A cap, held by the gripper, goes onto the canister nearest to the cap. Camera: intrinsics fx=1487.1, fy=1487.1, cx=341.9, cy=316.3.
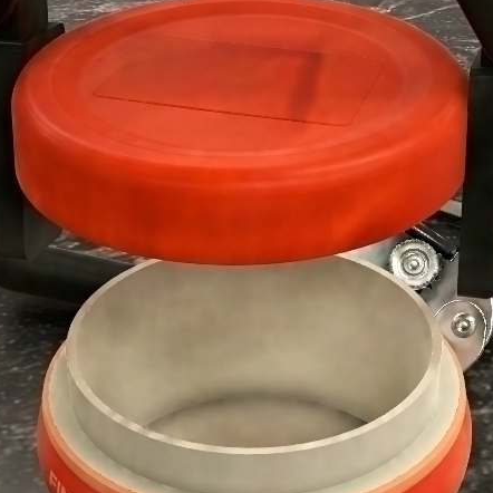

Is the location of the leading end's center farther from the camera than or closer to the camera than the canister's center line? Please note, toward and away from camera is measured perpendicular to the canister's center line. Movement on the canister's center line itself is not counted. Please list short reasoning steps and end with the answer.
Leading end at (244, 150), canister at (254, 335)
Gap along the axis ≈ 31.2 mm
Pushed straight on, it lands at (246, 310)
Its miss has a component of 25.2 px farther from the camera
Scale that way ≈ 3.17 px/mm
Offset = 25.2 / 3.17 = 7.9 mm
=> farther

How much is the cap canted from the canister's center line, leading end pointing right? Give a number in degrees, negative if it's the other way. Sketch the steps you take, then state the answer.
Leading end at (244, 150)
10 mm back along its center line: (242, 94)
If it were straight, that would be at (243, 94)
The difference has a component of 0.8 px left
At about 6.24 px/mm, that's 0.8 / 6.24 = 0.1 mm
Its upper end leans asin(0.1 / 10) = 1° that way, so its leading end points right
=> 1
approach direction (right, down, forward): [-0.02, 0.84, 0.55]
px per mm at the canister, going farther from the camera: 3.3
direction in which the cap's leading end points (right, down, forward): [-0.01, 0.84, 0.54]
